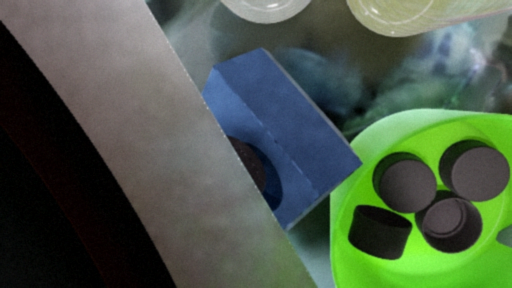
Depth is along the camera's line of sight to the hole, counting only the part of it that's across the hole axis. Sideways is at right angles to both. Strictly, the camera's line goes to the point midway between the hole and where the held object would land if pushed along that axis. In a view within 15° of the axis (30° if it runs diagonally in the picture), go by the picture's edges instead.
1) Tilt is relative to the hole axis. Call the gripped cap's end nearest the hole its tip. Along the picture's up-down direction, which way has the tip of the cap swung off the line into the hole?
Upward
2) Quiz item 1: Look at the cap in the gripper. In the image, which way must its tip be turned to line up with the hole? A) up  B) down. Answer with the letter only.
B
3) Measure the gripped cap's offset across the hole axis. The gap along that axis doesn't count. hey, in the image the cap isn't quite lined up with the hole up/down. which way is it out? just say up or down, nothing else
up
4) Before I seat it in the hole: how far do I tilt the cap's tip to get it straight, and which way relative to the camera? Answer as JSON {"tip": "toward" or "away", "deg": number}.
{"tip": "toward", "deg": 9.1}
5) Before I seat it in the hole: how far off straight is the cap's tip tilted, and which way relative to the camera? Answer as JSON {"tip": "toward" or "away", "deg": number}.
{"tip": "away", "deg": 9.1}
